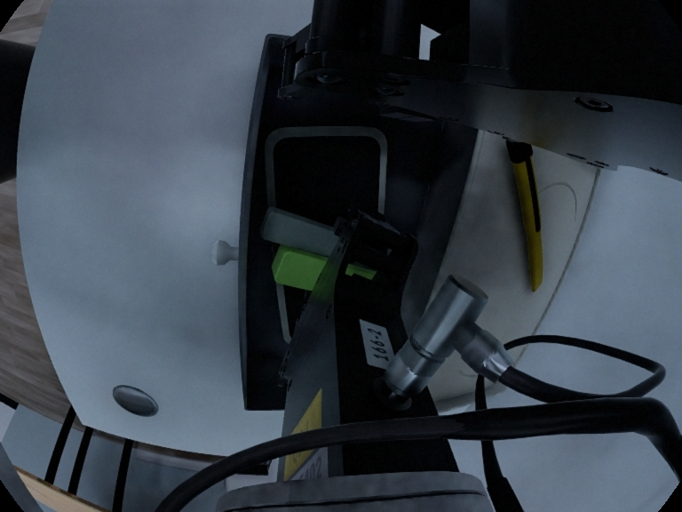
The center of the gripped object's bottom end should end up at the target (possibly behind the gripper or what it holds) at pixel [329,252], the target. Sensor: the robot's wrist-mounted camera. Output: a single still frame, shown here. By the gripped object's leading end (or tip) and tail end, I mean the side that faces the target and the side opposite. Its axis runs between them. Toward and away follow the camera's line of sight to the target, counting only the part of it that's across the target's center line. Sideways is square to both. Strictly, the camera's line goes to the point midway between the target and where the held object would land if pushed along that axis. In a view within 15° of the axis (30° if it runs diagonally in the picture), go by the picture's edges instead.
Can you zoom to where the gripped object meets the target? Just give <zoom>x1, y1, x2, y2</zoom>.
<zoom>150, 70, 530, 450</zoom>
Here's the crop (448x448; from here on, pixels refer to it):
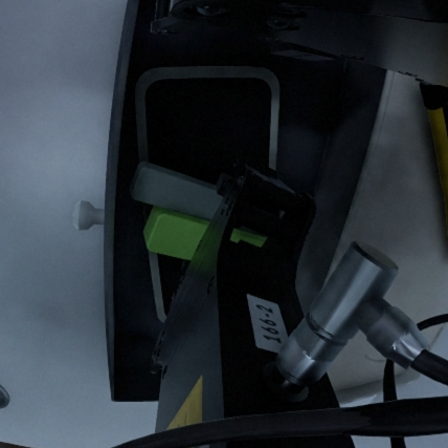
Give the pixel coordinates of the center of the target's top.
(211, 214)
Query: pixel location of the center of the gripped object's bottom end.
(215, 221)
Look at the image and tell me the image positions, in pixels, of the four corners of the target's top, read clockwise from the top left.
(133, 68), (281, 67), (265, 312), (159, 328)
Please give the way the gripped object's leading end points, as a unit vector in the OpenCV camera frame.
[-0.32, -0.46, 0.83]
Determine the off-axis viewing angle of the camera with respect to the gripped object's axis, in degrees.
34
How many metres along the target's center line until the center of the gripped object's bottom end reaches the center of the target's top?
0.0074 m
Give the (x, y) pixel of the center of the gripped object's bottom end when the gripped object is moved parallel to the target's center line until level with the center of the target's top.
(212, 215)
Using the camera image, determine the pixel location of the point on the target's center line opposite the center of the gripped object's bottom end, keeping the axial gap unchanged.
(214, 220)
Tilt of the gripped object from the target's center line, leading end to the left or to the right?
left
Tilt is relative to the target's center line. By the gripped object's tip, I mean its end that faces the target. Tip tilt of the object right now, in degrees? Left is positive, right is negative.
+3°
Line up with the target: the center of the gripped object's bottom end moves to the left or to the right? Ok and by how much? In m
0.0004 m left
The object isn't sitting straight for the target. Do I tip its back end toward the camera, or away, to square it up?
Toward
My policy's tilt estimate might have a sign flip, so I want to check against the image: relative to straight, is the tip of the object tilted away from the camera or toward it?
The tip is tilted toward the camera.
